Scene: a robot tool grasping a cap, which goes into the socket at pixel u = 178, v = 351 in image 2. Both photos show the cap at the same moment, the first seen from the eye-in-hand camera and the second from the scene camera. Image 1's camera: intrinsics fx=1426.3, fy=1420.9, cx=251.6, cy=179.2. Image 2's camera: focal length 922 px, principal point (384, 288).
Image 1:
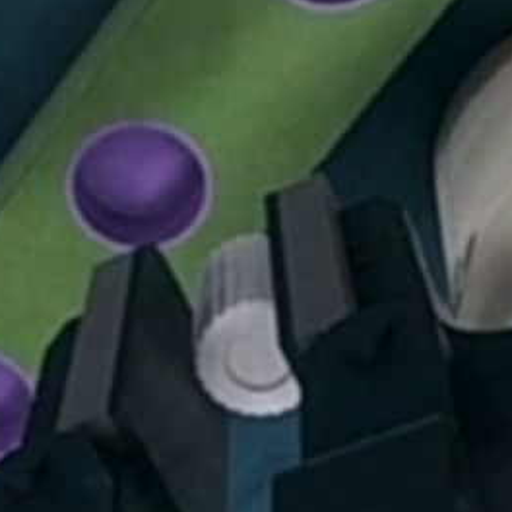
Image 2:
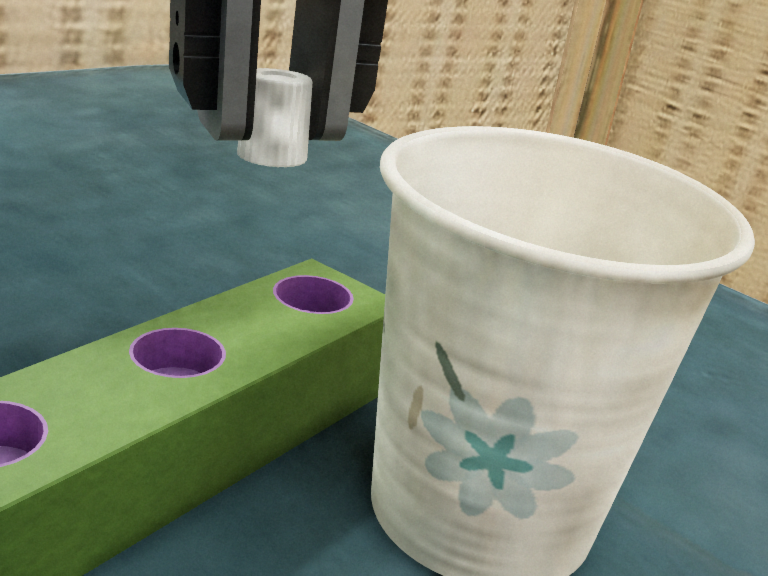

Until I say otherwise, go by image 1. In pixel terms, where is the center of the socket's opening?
(139, 187)

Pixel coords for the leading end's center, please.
(257, 290)

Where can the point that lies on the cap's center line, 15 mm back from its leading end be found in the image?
(259, 348)

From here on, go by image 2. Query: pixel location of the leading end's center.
(271, 157)

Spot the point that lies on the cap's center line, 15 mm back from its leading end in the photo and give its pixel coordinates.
(277, 88)

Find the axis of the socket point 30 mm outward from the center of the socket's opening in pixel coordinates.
(185, 233)

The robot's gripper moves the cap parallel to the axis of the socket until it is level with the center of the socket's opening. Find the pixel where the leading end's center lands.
(251, 344)

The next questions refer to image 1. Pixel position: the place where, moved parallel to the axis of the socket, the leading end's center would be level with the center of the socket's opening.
(244, 137)

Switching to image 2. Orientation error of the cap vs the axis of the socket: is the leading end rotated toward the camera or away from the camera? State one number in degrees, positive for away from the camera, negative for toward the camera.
-4

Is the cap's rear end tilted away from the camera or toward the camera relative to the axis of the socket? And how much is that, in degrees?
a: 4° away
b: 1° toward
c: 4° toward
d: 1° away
a

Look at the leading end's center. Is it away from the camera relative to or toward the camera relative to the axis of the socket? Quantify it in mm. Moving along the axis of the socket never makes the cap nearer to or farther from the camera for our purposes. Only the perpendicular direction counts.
Away, 5.8 mm

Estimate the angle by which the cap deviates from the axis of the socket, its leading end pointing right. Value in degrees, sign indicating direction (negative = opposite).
1

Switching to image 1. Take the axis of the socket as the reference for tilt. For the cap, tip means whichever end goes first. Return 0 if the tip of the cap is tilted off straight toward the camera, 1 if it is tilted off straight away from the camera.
1
